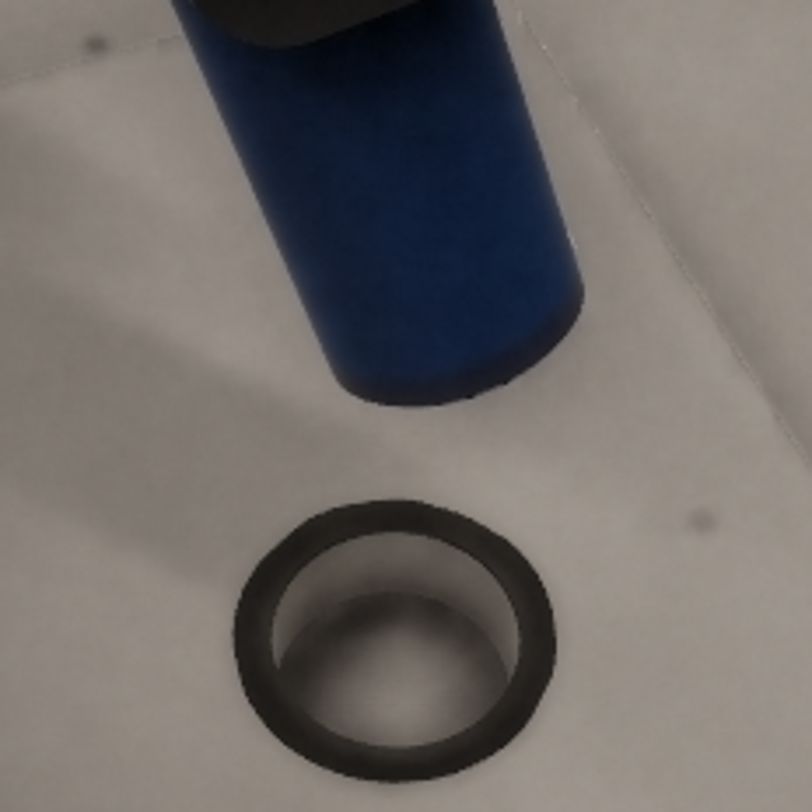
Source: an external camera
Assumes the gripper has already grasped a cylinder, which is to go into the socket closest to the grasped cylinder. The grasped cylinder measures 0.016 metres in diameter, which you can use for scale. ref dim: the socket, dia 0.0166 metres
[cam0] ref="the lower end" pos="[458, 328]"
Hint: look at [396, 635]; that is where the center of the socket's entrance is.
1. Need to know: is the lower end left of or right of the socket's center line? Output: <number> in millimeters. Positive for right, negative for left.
2.4
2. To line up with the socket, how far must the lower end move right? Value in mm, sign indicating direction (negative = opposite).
-2.4
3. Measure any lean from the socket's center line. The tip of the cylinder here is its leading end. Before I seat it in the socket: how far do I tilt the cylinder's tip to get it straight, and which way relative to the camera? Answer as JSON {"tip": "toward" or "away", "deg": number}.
{"tip": "away", "deg": 19}
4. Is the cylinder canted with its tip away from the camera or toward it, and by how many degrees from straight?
Tip toward the camera, 19°
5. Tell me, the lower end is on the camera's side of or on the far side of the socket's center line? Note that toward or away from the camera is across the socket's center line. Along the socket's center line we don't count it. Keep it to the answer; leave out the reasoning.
far side
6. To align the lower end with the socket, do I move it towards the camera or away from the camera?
towards
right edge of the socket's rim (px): [521, 644]
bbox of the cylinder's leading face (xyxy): [331, 250, 587, 413]
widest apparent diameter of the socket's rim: 250 px
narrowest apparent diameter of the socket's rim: 217 px
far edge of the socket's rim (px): [405, 528]
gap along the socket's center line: 23.3 mm
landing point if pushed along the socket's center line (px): [440, 529]
